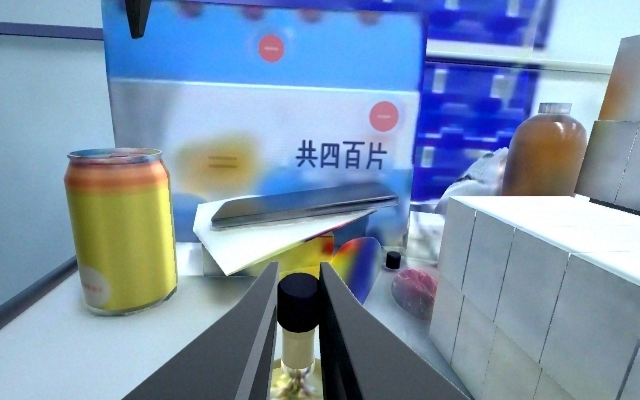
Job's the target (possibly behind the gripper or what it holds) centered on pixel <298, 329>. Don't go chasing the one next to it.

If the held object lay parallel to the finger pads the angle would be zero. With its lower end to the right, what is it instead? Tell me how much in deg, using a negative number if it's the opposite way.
0
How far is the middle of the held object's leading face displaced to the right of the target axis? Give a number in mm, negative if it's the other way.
0.1
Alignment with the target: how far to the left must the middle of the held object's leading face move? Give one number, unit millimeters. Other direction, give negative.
0.1
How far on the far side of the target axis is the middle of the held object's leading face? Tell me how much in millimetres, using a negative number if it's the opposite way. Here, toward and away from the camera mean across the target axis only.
-0.7
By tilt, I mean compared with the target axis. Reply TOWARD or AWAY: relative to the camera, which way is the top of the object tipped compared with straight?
TOWARD
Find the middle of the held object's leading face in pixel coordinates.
[299, 317]
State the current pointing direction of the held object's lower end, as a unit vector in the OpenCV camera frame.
[-0.05, 0.93, 0.36]
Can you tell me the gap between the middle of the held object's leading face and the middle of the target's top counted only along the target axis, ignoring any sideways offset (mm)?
5.1
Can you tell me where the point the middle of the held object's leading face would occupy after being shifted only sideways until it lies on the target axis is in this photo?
[299, 316]
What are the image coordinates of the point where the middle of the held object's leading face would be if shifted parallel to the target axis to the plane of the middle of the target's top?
[298, 330]
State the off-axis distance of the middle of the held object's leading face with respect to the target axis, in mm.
0.7
